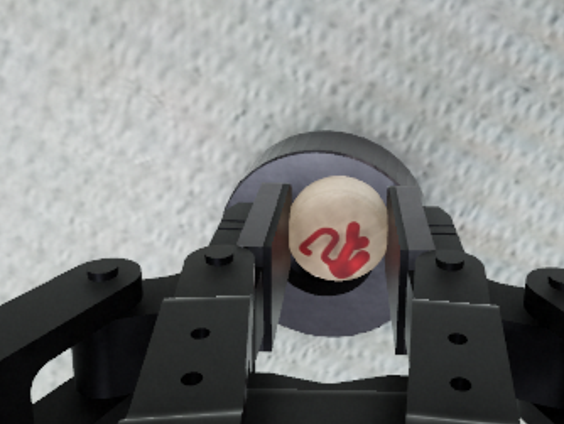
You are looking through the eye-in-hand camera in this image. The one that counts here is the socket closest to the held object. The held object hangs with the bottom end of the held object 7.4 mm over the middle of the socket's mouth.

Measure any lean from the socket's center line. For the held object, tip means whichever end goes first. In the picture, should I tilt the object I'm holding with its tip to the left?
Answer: No
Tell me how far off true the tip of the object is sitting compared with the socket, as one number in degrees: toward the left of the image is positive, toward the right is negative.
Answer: 7°
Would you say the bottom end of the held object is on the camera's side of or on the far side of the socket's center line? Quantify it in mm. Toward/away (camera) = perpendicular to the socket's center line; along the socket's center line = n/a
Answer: camera's side, 14.9 mm
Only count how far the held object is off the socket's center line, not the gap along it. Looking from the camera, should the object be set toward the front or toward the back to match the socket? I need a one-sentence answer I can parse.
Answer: It should be set toward the back.
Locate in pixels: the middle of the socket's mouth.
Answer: (322, 249)
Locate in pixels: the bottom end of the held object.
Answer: (339, 217)
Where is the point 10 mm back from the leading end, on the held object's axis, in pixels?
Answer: (338, 238)
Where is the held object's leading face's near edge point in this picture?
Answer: (352, 175)
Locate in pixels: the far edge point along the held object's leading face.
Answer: (326, 257)
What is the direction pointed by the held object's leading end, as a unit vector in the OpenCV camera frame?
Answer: [0.00, -0.33, 0.94]
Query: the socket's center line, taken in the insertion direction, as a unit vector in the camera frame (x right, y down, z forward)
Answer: [0.12, -0.31, 0.94]
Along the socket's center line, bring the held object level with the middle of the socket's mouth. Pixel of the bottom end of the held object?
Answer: (343, 204)
